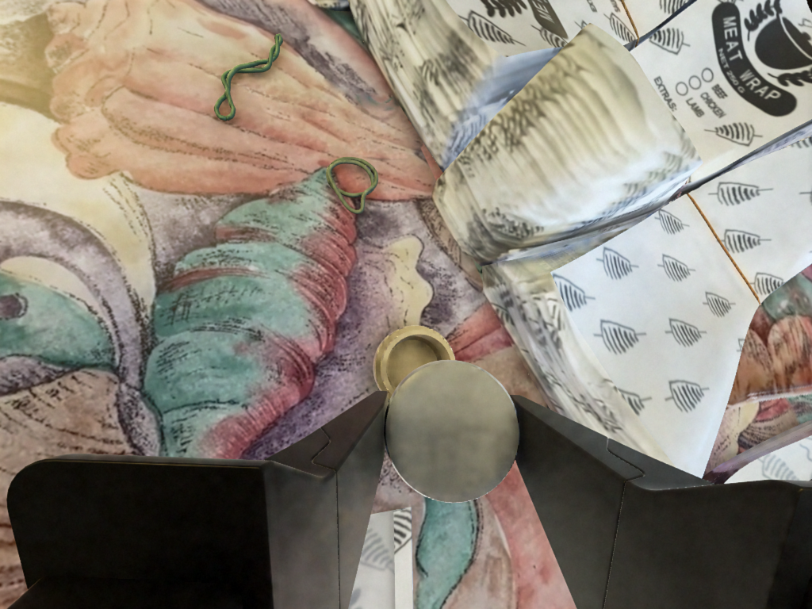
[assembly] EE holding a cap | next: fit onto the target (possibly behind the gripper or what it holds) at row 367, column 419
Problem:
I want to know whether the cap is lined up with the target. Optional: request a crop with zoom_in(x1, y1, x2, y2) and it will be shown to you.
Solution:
zoom_in(270, 280, 560, 570)
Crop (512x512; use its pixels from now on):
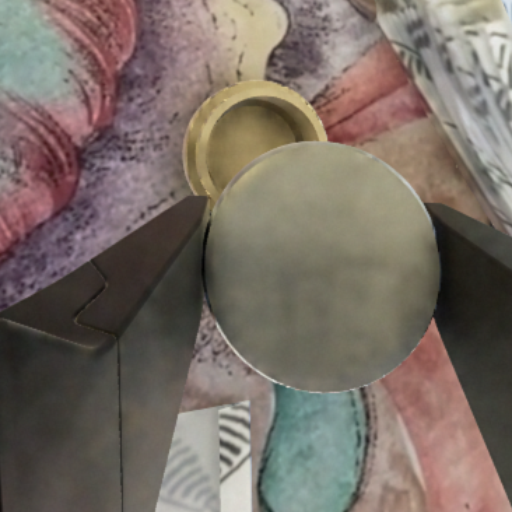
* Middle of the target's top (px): (264, 154)
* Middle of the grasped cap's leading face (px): (316, 254)
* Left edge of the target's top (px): (197, 155)
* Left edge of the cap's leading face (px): (204, 253)
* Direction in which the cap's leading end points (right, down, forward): [0.02, 0.17, 0.99]
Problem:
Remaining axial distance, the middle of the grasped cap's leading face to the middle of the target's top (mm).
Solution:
Hard to tell from nearly end-on: about 31 to 46 mm. A look from the side would help.
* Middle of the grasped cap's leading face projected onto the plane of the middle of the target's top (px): (266, 219)
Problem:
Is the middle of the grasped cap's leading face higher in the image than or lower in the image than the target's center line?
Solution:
Lower
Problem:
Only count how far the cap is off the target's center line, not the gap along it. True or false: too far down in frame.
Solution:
True
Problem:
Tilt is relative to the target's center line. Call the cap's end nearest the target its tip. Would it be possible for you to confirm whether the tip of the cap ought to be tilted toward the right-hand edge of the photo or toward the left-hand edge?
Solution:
It ought to be tilted toward the left-hand edge.
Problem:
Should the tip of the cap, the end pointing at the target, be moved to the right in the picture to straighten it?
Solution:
No
